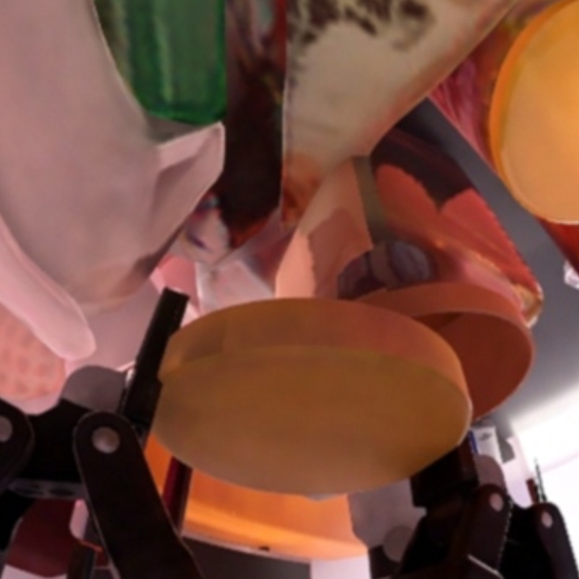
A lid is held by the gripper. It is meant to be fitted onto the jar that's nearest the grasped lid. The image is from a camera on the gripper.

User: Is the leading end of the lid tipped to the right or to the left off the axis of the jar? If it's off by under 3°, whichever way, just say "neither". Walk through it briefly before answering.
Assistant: Leading end at [307, 407]
10 mm back along its center line: [307, 441]
If it were straight, that would be at [308, 442]
The difference has a component of 1.2 px to the left
At about 4.13 px/mm, that's 1.2 / 4.13 = 0.3 mm
Its tail end leans asin(0.3 / 10) = 2° that way, so its leading end points to the right
Answer: neither
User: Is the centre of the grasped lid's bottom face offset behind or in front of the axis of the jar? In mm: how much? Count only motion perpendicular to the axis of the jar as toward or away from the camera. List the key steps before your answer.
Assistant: Leading end at [307, 407], jar at [420, 392]
Gap along the axis ≈ 9.7 mm
Pushed straight on, it lands at [306, 376]
Its miss has a component of 30.8 px toward the viewer
Scale that way ≈ 1.83 px/mm
Offset = 30.8 / 1.83 = 16.8 mm
Answer: in front, 16.8 mm
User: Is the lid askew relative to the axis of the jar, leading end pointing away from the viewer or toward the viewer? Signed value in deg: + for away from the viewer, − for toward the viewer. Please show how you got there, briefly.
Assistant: Leading end at [307, 407]
10 mm back along its center line: [307, 441]
If it were straight, that would be at [308, 442]
The difference has a component of 0.5 px toward the viewer
At about 1.8 px/mm, that's 0.5 / 1.8 = 0.3 mm
Its tail end leans asin(0.3 / 10) = 2° that way, so its leading end points away from the viewer
Answer: 2
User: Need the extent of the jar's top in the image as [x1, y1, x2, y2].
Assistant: [296, 307, 536, 443]
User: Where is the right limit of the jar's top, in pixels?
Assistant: [533, 367]
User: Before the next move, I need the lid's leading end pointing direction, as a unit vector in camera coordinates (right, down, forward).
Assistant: [-0.01, -0.55, 0.83]
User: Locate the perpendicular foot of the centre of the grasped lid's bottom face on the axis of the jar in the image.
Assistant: [426, 419]
